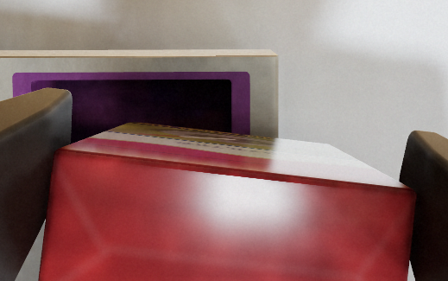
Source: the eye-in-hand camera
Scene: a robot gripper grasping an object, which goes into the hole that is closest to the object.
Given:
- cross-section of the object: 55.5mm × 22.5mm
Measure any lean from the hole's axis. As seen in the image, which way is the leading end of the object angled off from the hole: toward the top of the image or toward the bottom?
bottom

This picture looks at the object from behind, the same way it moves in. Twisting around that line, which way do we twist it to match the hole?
Counterclockwise.

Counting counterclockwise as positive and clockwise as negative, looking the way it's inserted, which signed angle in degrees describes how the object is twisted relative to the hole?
-7°

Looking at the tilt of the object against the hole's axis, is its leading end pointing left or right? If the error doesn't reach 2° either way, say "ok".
ok

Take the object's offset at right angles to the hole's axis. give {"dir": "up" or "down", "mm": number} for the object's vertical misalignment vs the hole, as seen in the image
{"dir": "down", "mm": 13.2}

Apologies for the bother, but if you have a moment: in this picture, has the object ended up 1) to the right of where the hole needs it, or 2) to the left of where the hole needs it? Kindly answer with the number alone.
1

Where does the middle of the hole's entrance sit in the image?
[131, 121]

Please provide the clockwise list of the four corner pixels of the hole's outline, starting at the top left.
[30, 80], [231, 79], [231, 161], [32, 162]

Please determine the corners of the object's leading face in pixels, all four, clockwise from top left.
[129, 120], [331, 144], [322, 226], [119, 203]

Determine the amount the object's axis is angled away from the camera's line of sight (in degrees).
7°

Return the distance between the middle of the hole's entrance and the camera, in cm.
20.5 cm

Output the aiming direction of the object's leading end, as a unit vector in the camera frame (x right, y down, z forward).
[-0.02, 0.02, 1.00]

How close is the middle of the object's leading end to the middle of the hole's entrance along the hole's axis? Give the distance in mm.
Can't tell exactly when looking along the axis: probably 0 to 21 mm. A side view would settle it.

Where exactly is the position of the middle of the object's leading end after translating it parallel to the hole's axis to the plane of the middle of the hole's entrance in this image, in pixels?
[226, 167]
